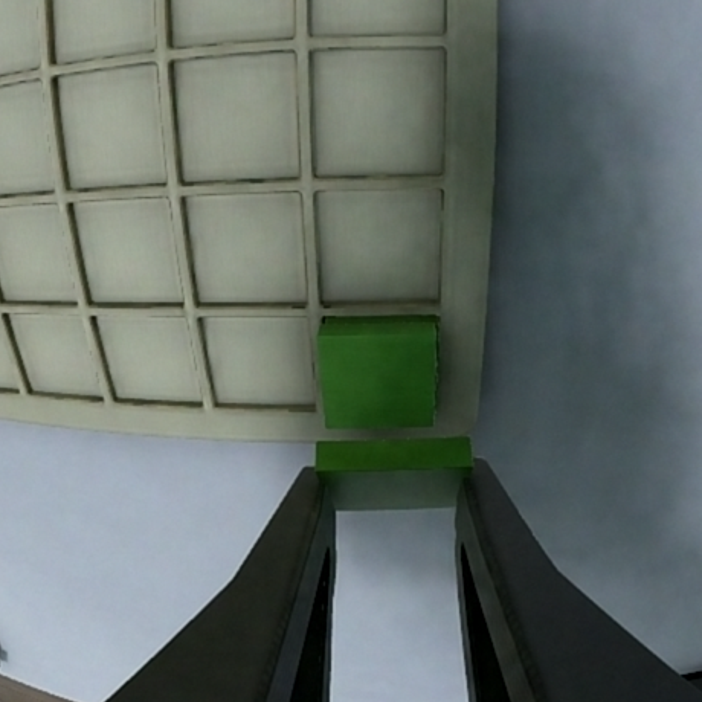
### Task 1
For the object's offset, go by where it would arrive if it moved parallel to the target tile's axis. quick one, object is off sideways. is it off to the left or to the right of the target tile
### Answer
to the right
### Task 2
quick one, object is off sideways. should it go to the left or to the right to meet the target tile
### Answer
to the left
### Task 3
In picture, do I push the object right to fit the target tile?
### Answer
No
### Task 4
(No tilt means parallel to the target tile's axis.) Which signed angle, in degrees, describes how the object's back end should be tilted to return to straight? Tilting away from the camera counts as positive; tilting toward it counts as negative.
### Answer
-27.7°
